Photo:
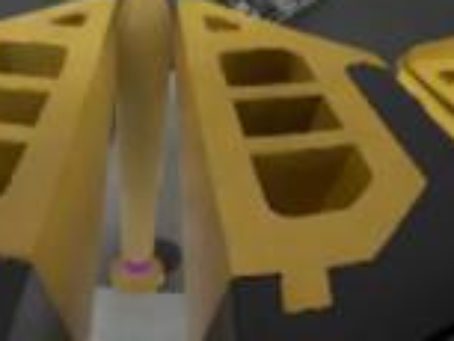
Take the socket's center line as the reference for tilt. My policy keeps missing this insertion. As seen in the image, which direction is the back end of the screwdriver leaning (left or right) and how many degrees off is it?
Right, 9 degrees
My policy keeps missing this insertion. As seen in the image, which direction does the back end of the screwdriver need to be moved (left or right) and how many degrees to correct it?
Left, 9 degrees
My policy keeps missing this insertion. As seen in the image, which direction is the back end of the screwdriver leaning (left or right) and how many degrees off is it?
Right, 9 degrees
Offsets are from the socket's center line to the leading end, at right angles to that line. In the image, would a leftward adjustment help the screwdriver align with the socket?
No
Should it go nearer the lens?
No
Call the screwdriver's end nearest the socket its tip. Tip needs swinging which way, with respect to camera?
Toward the camera.
